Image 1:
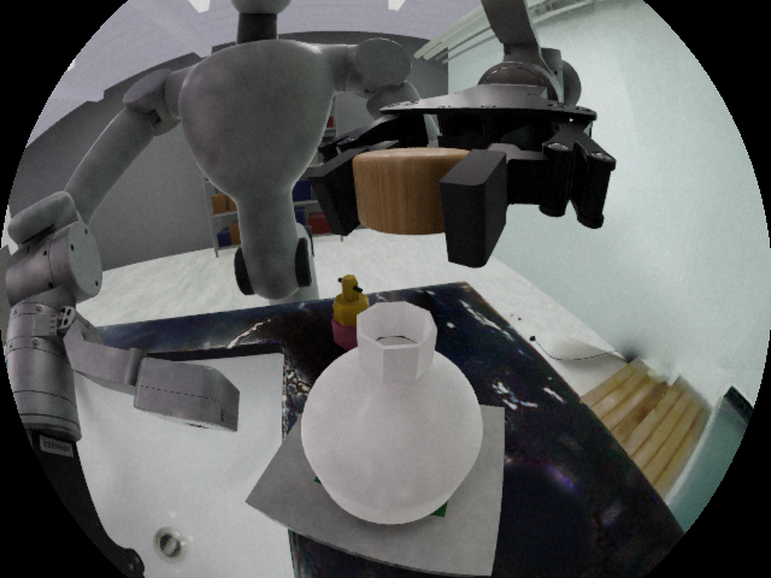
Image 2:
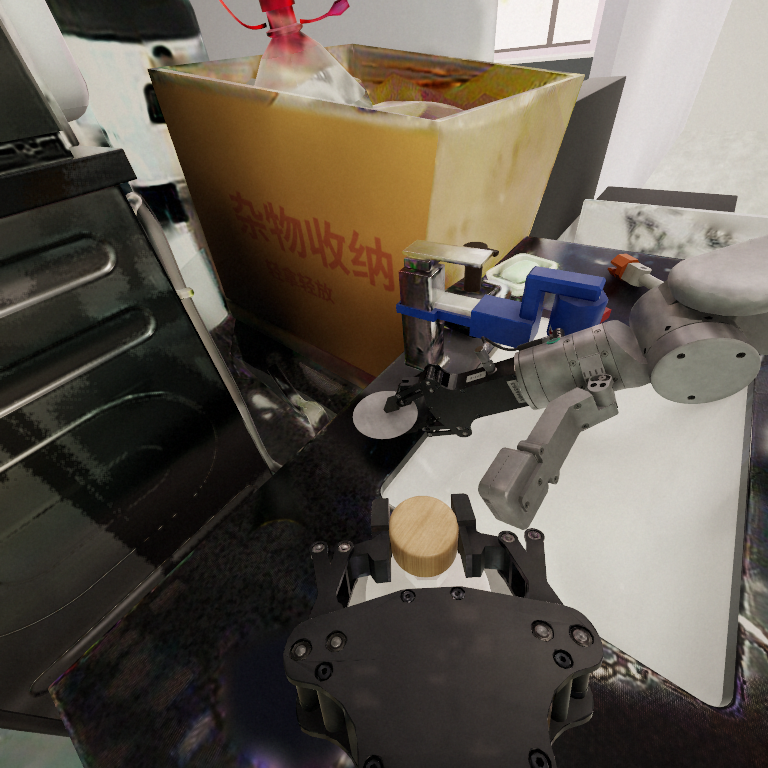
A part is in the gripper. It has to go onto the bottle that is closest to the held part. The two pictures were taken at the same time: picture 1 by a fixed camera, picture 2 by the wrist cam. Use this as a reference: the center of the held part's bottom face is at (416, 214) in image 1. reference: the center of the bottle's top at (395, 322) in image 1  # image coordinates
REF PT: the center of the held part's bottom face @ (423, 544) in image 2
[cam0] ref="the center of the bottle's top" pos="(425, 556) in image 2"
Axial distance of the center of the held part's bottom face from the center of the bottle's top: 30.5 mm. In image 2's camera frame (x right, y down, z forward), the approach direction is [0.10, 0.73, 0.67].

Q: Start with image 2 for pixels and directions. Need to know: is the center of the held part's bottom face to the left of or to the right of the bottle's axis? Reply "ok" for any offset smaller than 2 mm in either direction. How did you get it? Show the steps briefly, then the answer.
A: Lower end at (423, 544), bottle at (425, 556)
Gap along the axis ≈ 30.5 mm
Pushed straight on, it lands at (425, 570)
Its miss has a component of 1.1 px left
Scale that way ≈ 1.95 px/mm
Offset = 1.1 / 1.95 = 0.6 mm
So: ok
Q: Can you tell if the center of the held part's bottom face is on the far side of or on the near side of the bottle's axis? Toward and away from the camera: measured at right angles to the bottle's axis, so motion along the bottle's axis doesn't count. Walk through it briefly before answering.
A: Image 2: lower end at (423, 544), bottle at (425, 556)
Image 1: lower end at (416, 214), bottle at (395, 322)
Let g be the gap along the axis, d the offset away from image 2's camera, and s the offset to the right in image 2
s ≈ -0.6 mm
In image 2 it looks 5.0 mm out along the axis: 0.38 g + 0.93 d = 5.0
In image 1 it looks 27.7 mm out along the axis: 0.81 g - 0.47 d + 0.36 s = 27.7
Solving: g = 30.4 mm, d = -7.0 mm
So: Near side
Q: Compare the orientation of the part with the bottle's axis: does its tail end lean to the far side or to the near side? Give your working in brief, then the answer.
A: Lower end at (423, 544)
10 mm back along its center line: (423, 532)
If it were straight, that would be at (423, 534)
The difference has a component of 2.4 px to the far side
At about 2.24 px/mm, that's 2.4 / 2.24 = 1.1 mm
Its tail end leans asin(1.1 / 10) = 6° that way, so its lower end points to the near side
So: Far side
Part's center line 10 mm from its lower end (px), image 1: (415, 176)
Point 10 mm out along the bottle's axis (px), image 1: (396, 292)
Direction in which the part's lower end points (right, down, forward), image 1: [0.07, 0.83, 0.55]
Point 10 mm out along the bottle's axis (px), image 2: (425, 548)
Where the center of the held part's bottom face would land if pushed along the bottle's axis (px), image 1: (411, 313)
